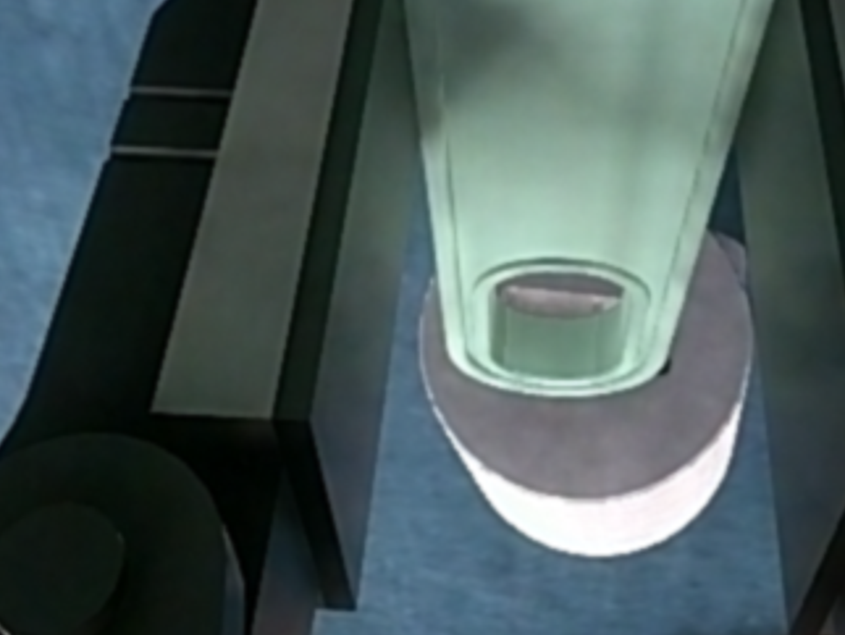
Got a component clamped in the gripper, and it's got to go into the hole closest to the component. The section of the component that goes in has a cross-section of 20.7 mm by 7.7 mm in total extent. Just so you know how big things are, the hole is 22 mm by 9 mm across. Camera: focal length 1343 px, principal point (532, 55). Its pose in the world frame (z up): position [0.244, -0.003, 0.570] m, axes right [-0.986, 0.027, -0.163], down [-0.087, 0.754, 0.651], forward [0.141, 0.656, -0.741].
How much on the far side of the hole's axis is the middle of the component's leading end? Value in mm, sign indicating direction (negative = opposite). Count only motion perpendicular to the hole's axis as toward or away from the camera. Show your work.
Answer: Leading end at (554, 362), hole at (583, 329)
Gap along the axis ≈ 30.3 mm
Pushed straight in, it lands at (571, 432)
Its miss has a component of 97.9 px towards the camera
Scale that way ≈ 8.18 px/mm
Offset = 97.9 / 8.18 = 12.0 mm
Final answer: -12.0
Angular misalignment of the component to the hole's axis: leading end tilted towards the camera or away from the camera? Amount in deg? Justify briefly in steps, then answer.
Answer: Leading end at (554, 362)
50 mm back along its center line: (579, 83)
If it were straight, that would be at (502, 158)
The difference has a component of 61.6 px away from the camera
At about 13.25 px/mm, that's 61.6 / 13.25 = 4.6 mm
Its back end leans asin(4.6 / 50) = 5° that way, so its leading end points towards the camera
Final answer: towards, 5°
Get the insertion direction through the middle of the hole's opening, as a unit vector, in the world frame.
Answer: [0.00, 0.94, -0.35]
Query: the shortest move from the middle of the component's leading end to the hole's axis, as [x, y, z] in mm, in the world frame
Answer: [0.1, -4.5, -11.8]
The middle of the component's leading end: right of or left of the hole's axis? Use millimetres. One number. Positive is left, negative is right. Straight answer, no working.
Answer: 4.0
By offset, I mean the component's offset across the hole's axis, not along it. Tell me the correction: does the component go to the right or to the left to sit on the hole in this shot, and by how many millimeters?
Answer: To the right, 4.0 millimeters
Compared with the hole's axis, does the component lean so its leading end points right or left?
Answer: left
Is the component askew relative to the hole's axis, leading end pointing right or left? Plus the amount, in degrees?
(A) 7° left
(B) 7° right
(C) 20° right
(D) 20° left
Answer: A
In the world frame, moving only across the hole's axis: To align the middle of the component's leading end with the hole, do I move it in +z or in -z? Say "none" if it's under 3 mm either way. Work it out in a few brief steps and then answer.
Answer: Move right ≈ 4.0 mm, along [-0.95, -0.11, -0.30]
Move away from the camera ≈ 12.0 mm, along [0.32, -0.34, -0.88]
z: 4.0 × -0.3 + 12.0 × -0.88 = -11.8 mm
Final answer: -z
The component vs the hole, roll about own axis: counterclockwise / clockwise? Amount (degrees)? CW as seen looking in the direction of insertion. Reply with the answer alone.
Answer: counterclockwise, 6°
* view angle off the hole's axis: 17°
